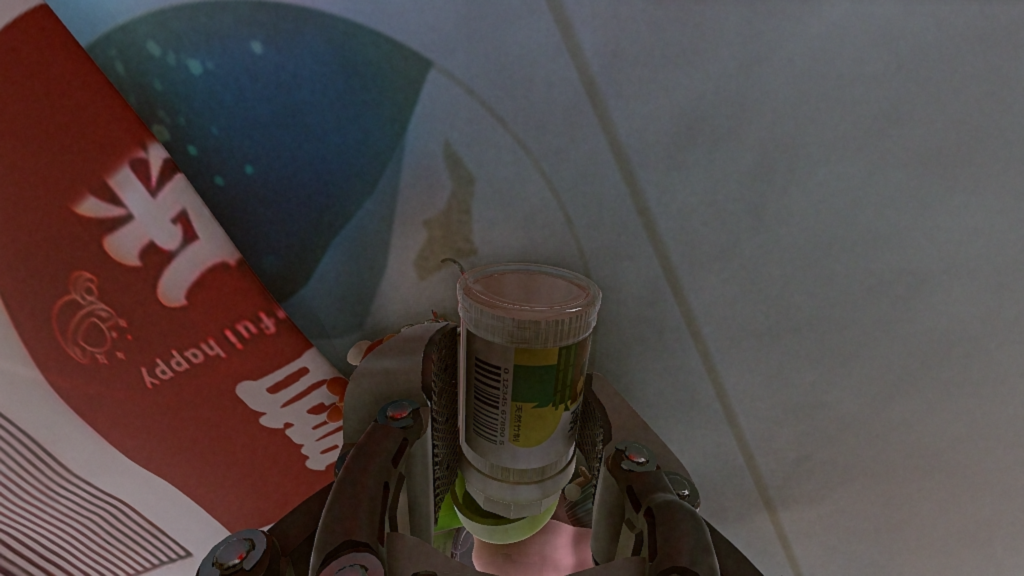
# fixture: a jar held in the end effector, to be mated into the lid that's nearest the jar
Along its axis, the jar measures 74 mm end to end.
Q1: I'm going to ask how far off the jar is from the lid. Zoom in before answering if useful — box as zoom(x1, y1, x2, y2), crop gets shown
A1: zoom(280, 186, 670, 576)
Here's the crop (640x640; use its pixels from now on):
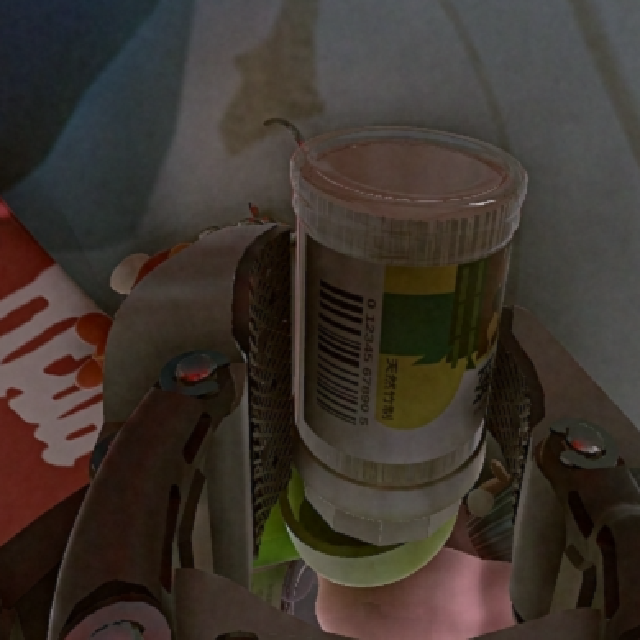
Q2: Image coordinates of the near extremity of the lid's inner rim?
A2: (383,542)
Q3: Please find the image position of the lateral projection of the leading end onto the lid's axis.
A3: (361,448)
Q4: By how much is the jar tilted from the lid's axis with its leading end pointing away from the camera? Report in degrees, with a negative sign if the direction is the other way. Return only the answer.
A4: 3
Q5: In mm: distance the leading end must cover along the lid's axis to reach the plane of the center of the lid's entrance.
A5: 7 mm
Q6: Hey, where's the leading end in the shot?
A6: (384,467)
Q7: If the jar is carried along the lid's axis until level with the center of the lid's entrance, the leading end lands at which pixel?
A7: (389,488)
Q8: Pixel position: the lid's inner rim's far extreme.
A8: (354,413)
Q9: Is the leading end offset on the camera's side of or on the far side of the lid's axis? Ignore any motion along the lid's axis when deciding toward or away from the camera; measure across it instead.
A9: Camera's side
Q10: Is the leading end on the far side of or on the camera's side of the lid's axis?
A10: Camera's side
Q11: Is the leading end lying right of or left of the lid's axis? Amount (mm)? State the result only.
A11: Right, 4 mm
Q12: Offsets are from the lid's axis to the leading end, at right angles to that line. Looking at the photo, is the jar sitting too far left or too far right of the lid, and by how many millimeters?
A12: Too far right, 4 mm
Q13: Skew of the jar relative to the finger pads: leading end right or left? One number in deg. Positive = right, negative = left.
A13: -1
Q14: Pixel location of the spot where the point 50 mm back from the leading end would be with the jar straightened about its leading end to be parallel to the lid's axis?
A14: (339,277)
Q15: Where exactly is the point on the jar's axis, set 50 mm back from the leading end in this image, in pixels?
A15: (399,274)
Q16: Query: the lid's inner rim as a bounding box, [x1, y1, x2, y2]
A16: [287, 410, 445, 545]
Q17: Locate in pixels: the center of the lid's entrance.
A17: (367,469)
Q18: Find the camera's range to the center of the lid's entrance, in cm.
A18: 15.8 cm
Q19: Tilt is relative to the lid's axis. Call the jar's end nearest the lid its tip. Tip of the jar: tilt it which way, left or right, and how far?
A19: 13° to the right
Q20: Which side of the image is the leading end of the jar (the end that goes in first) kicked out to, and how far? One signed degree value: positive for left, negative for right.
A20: 13°
